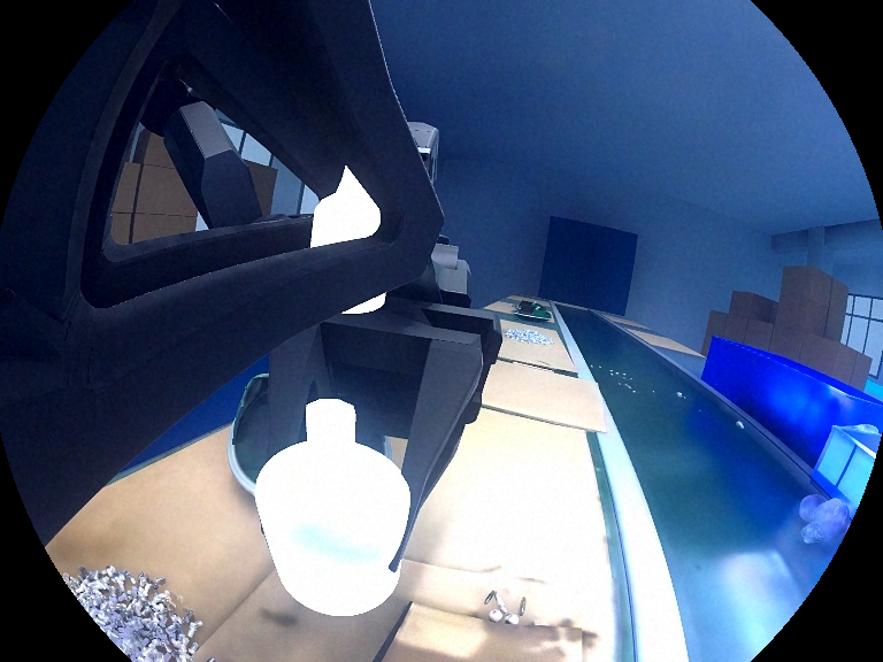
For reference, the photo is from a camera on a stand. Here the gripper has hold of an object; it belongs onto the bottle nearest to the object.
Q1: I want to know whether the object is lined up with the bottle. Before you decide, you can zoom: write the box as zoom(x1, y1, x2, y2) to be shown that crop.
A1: zoom(150, 120, 570, 540)
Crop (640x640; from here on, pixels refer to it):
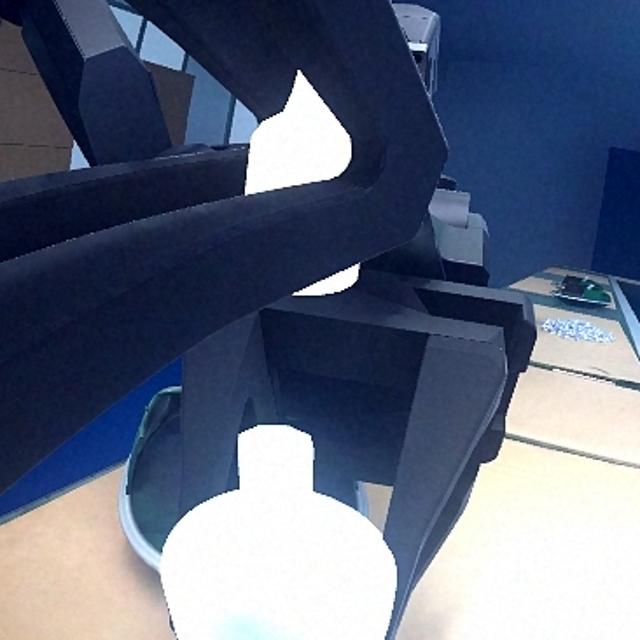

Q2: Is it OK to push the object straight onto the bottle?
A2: Not yet. Swing the object's tail end 14.4° away from the camera, pivoting on its leading end. Shift the object 2.1 mm left and 2.5 mm away from the camera. Then push it straight on.
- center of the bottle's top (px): (275, 441)
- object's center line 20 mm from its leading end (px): (314, 127)
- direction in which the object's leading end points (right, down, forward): [-0.20, 0.88, 0.44]
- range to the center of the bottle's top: 8.0 cm
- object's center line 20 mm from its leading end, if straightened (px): (317, 128)
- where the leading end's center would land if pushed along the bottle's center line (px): (288, 449)
